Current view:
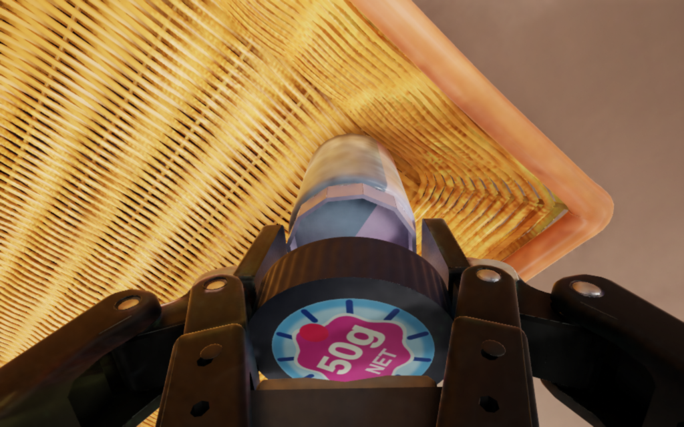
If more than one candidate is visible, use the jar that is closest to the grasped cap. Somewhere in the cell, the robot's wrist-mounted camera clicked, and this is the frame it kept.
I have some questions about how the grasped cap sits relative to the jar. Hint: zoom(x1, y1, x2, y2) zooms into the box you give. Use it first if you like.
zoom(220, 147, 500, 427)
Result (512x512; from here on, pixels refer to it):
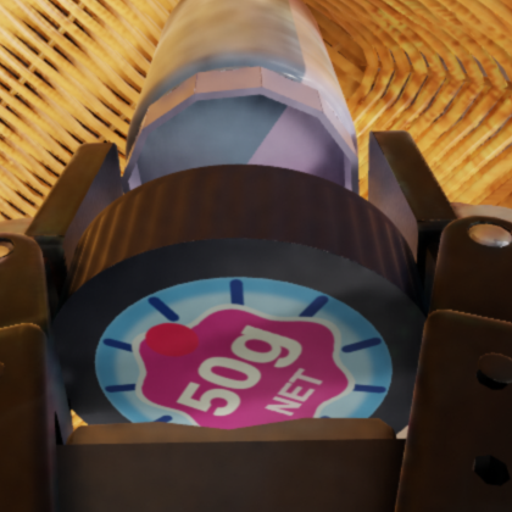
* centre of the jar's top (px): [241, 196]
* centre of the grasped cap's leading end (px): [242, 297]
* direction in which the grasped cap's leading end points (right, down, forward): [0.04, -0.56, 0.82]
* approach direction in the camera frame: [0.03, -0.45, 0.89]
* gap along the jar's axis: 27 mm
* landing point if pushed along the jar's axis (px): [242, 197]
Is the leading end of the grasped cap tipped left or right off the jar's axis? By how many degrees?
right, 1 degree
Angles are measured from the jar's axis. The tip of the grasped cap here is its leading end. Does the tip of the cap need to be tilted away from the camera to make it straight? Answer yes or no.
yes
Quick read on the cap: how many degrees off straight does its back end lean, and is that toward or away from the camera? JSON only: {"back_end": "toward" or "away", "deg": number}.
{"back_end": "away", "deg": 7}
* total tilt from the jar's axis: 8 degrees
